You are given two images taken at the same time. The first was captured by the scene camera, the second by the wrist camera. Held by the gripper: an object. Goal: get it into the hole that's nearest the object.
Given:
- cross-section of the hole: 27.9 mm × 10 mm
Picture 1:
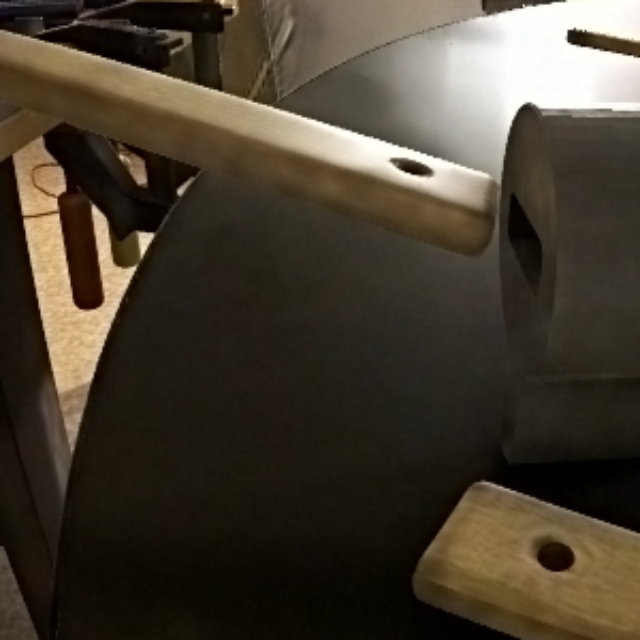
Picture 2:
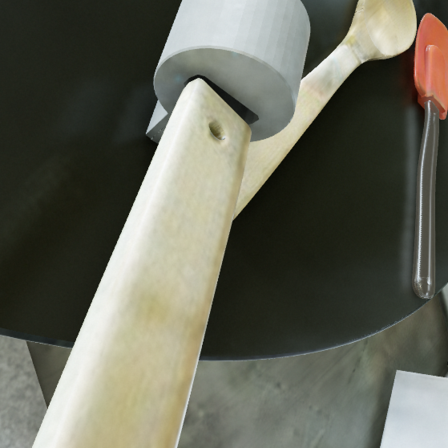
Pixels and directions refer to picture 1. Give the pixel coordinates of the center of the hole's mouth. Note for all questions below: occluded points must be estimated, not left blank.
(523, 241)
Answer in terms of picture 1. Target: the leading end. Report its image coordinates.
(494, 218)
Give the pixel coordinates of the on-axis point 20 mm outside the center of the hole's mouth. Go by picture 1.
(407, 242)
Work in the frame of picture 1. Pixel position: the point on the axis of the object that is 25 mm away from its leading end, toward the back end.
(355, 175)
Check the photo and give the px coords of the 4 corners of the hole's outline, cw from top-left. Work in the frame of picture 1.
(510, 186), (543, 246), (537, 304), (507, 236)
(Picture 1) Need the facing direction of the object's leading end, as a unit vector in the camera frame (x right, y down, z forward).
[0.95, 0.29, -0.11]
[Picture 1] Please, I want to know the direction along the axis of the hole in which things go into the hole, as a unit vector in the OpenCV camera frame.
[1.00, 0.00, -0.02]
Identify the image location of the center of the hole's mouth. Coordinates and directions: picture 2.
(221, 102)
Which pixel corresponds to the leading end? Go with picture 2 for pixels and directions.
(219, 106)
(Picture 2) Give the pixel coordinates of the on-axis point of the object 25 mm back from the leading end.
(201, 158)
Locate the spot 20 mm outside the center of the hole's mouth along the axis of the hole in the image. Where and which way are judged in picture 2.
(207, 153)
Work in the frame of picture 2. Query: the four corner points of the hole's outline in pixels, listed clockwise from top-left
(180, 84), (198, 71), (262, 118), (242, 128)
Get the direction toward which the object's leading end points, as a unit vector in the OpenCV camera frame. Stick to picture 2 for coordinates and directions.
[0.25, -0.72, 0.65]
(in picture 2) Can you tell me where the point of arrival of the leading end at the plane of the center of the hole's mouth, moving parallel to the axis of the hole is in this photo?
(223, 94)
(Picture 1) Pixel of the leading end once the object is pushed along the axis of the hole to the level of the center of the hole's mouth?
(522, 218)
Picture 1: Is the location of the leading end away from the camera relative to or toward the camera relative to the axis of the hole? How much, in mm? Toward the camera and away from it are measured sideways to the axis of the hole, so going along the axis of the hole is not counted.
0.8 mm away
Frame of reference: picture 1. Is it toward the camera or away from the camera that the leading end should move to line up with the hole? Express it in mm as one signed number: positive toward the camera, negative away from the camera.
+0.8
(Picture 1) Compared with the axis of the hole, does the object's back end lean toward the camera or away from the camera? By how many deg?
4.8° away
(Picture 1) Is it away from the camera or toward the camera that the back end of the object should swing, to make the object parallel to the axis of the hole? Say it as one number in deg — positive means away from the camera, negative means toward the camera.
-4.8
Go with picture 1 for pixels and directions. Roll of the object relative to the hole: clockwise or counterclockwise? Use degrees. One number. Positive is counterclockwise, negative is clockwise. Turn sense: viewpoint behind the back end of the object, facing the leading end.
-0.5
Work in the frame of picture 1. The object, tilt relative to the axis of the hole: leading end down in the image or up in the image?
down
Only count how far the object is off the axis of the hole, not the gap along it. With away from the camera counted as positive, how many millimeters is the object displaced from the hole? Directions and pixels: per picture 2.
-4.0 mm
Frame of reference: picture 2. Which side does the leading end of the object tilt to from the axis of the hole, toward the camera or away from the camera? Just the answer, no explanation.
away
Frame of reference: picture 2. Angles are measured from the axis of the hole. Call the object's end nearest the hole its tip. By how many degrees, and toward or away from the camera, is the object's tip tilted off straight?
17.9 degrees, away from the camera.
